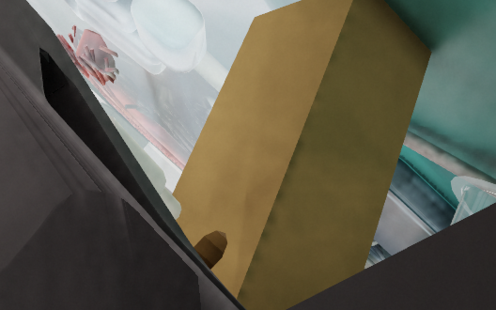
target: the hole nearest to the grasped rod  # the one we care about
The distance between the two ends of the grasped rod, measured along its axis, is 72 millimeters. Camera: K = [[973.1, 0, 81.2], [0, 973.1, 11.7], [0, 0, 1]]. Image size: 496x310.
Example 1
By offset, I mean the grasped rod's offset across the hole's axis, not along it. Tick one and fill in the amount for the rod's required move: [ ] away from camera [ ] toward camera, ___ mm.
Toward camera, 1.6 mm
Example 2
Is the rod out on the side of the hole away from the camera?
Yes
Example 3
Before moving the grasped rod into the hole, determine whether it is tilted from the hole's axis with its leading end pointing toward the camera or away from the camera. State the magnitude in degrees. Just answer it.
Away, 17°
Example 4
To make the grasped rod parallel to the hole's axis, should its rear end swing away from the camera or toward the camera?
Away
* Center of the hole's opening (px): (207, 252)
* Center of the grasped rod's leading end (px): (172, 213)
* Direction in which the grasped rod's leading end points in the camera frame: [0.54, 0.63, 0.56]
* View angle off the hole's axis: 58°
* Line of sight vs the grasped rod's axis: 44°
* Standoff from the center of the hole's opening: 6.7 mm
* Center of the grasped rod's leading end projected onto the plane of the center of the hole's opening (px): (206, 243)
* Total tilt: 18°
